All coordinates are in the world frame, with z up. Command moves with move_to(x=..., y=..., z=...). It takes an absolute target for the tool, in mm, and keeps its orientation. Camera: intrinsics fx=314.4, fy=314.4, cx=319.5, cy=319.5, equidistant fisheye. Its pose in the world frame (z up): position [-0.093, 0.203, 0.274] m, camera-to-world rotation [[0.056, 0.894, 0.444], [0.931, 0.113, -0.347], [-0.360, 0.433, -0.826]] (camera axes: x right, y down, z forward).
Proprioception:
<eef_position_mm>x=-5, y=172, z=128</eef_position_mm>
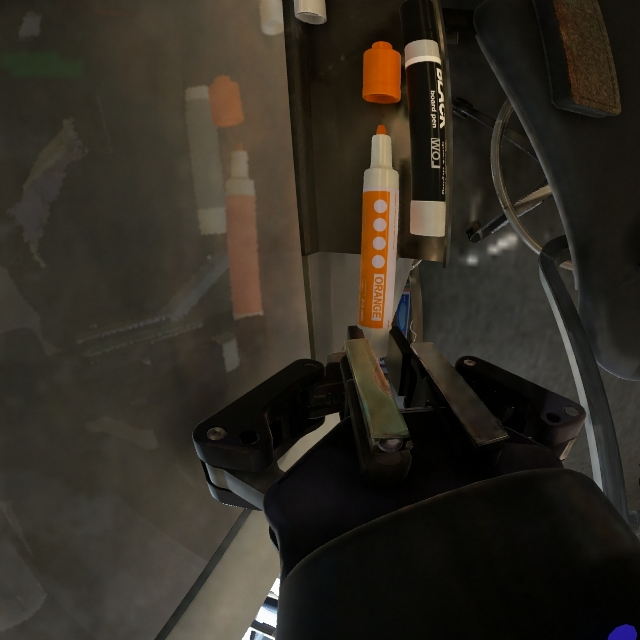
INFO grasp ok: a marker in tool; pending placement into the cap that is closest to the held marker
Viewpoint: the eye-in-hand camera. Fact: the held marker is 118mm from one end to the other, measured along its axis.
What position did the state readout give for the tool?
x=-5, y=172, z=128
